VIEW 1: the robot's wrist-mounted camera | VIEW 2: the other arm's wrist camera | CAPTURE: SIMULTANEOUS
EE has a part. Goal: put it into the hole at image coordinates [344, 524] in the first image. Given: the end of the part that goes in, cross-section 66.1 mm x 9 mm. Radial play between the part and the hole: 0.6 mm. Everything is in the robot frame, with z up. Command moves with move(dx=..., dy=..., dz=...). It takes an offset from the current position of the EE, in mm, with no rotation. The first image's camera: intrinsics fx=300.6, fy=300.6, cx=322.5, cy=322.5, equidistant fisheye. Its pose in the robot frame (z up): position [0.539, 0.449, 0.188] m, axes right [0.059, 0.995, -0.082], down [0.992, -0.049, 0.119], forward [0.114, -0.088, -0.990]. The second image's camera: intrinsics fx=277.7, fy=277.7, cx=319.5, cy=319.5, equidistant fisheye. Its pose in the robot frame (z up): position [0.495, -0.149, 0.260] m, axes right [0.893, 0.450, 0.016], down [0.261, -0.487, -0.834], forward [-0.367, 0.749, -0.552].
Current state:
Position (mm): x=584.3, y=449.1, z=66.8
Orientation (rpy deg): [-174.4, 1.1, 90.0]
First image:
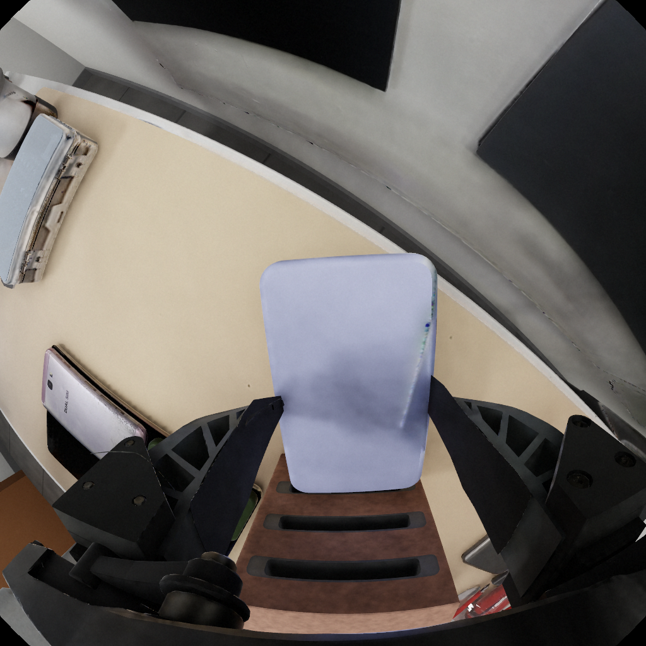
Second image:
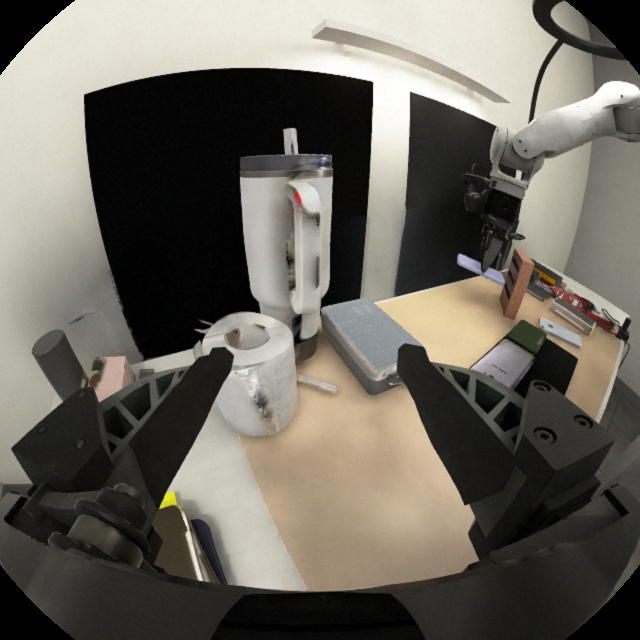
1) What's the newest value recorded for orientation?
[-174.4, 1.1, 90.0]

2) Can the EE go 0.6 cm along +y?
move(dx=0.0, dy=6.0, dz=0.0)

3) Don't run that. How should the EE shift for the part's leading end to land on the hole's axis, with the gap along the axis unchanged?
move(dx=0.0, dy=-6.3, dz=12.7)
